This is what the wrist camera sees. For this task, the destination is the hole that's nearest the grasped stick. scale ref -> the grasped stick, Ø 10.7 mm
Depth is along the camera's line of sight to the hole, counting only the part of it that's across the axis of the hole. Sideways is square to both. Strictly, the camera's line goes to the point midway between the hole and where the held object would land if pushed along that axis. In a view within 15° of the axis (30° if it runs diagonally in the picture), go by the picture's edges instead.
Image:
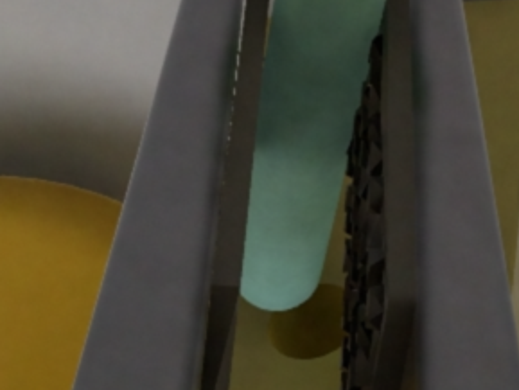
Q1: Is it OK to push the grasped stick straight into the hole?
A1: No. Swing the grasped stick's back end 11.7° to the left and 26.1° away from the viewer, pivoting on its leading end. Move the grasped stick 2 mm to the right and 5 mm toward the viewer. Then slide it straight in.
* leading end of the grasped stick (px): [275, 269]
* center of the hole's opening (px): [313, 320]
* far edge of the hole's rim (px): [300, 288]
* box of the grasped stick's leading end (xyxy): [230, 227, 320, 312]
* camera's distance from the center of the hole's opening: 19.9 cm
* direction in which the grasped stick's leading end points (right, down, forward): [-0.16, 0.49, 0.86]
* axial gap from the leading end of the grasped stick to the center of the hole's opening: 6 mm
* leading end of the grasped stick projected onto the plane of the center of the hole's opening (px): [288, 300]
